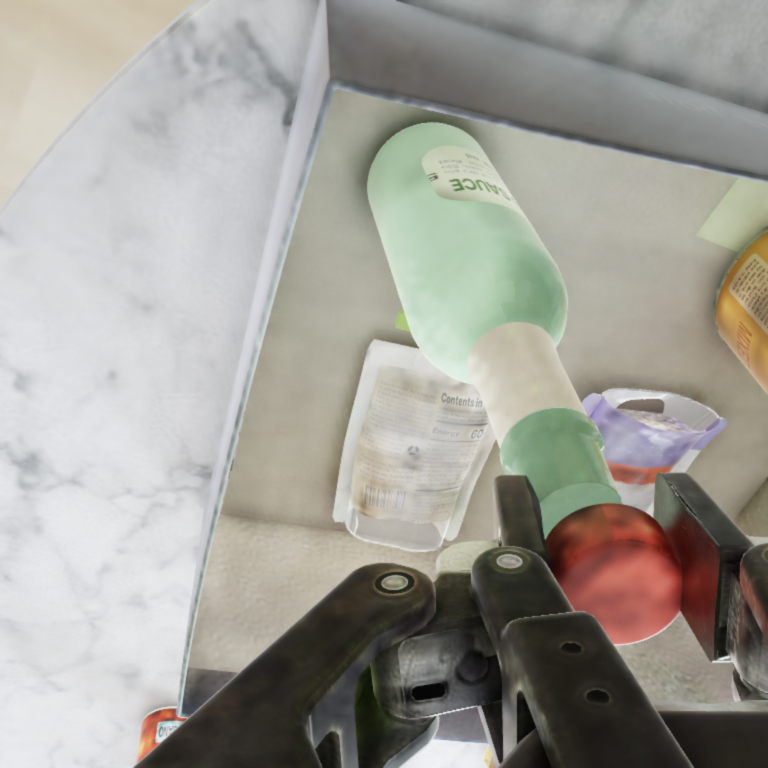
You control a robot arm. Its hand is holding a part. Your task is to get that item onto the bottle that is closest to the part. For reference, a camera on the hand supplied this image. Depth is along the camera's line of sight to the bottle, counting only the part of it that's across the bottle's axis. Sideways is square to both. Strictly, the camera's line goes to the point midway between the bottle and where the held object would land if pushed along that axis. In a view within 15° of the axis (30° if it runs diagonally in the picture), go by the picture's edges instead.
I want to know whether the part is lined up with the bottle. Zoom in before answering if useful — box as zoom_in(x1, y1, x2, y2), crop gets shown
zoom_in(490, 380, 710, 600)
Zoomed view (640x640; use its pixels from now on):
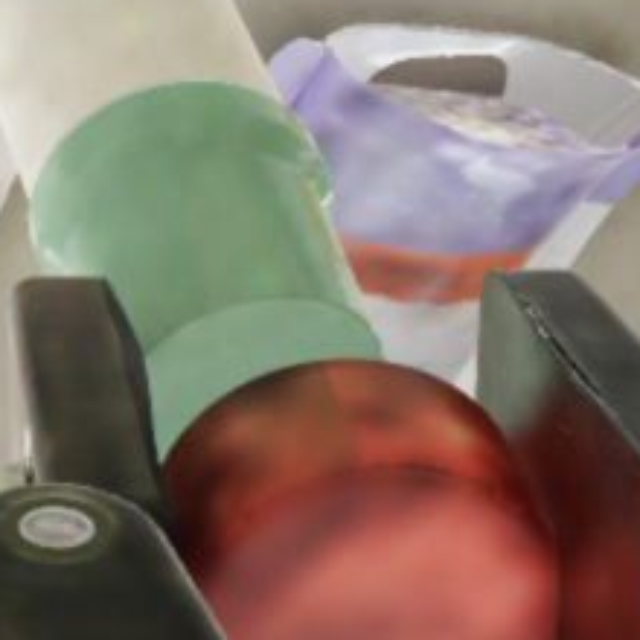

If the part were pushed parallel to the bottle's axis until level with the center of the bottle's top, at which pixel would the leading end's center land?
[283, 386]

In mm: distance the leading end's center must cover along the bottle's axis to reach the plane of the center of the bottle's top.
12.1 mm

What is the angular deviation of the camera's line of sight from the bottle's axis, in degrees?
51

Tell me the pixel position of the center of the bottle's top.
[253, 395]

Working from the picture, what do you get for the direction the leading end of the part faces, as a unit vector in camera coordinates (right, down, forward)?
[0.03, -0.39, 0.92]

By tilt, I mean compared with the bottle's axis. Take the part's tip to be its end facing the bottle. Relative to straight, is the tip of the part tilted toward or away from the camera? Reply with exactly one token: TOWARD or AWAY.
AWAY
